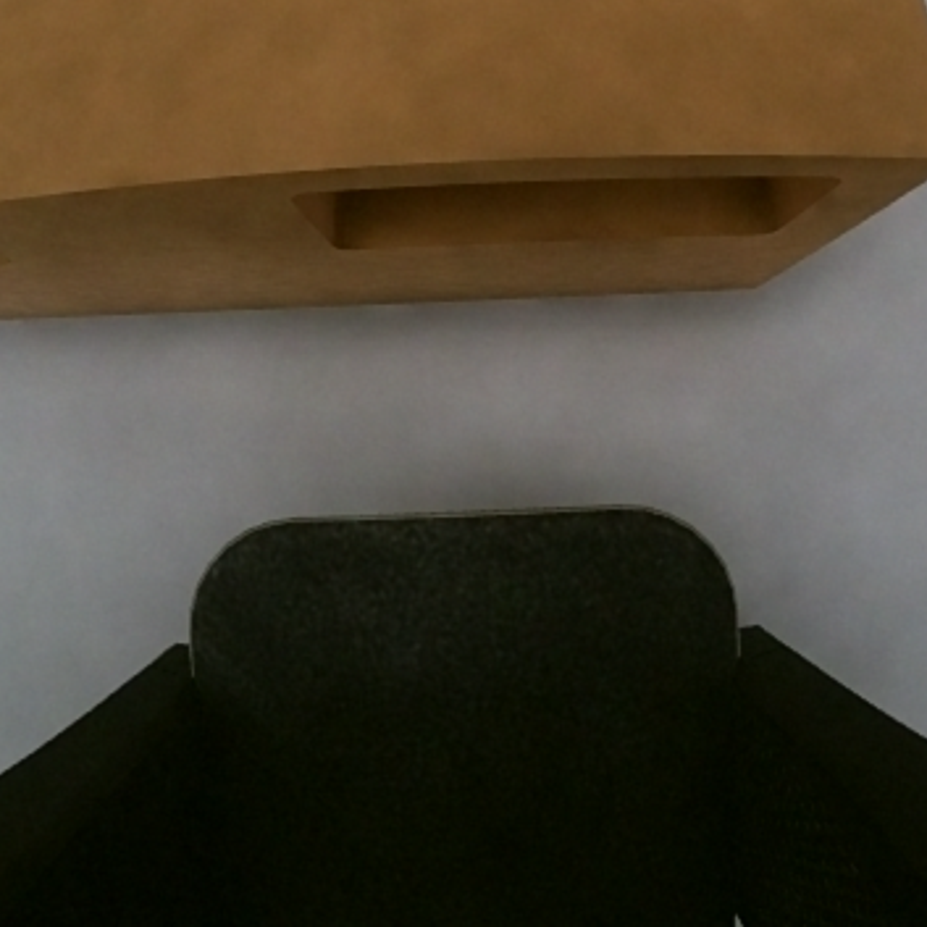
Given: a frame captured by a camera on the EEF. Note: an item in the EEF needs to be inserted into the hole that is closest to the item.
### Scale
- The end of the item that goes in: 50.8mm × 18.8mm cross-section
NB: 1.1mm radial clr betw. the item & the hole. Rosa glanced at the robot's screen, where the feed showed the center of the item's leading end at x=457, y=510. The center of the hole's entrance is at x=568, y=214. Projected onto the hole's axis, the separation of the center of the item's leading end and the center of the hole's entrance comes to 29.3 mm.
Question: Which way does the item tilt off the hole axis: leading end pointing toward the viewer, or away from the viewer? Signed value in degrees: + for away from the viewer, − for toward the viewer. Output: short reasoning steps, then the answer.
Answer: If it were straight, the item would be seen about 96° from end-on
It's seen about 91° from end-on
Its back end leans 96 - 91 = 5° toward the viewer, so its leading end points away from the viewer
=> 5
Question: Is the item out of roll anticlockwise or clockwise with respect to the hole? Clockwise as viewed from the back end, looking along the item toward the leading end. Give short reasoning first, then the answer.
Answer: Across its leading end, its midline runs from x=267, y=513 to x=648, y=497
Matched to the hole, that would run from x=269, y=513 to x=650, y=497
So it's rolled about 2° clockwise
=> Clockwise
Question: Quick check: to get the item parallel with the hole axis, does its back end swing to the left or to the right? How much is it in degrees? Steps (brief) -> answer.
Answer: Leading end at x=457, y=510
30 mm back along its center line: x=472, y=791
If it were straight, that would be at x=470, y=782
The difference has a component of 3.7 px to the right
At about 9.72 px/mm, that's 3.7 / 9.72 = 0.4 mm
Its back end leans asin(0.4 / 30) = 1° that way, so its leading end points to the left
=> Left, 1°
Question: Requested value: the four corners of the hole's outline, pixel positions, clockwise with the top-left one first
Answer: x=285, y=194, x=848, y=176, x=775, y=234, x=334, y=251
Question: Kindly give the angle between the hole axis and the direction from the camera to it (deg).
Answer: 73°
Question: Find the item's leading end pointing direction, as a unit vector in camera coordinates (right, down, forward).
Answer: [-0.05, -0.96, 0.26]
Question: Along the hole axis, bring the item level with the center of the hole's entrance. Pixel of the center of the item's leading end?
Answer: x=447, y=223
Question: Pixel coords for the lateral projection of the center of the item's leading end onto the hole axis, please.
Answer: x=584, y=505
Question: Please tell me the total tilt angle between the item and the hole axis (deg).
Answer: 4°
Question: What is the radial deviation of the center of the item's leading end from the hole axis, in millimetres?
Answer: 12.6 mm
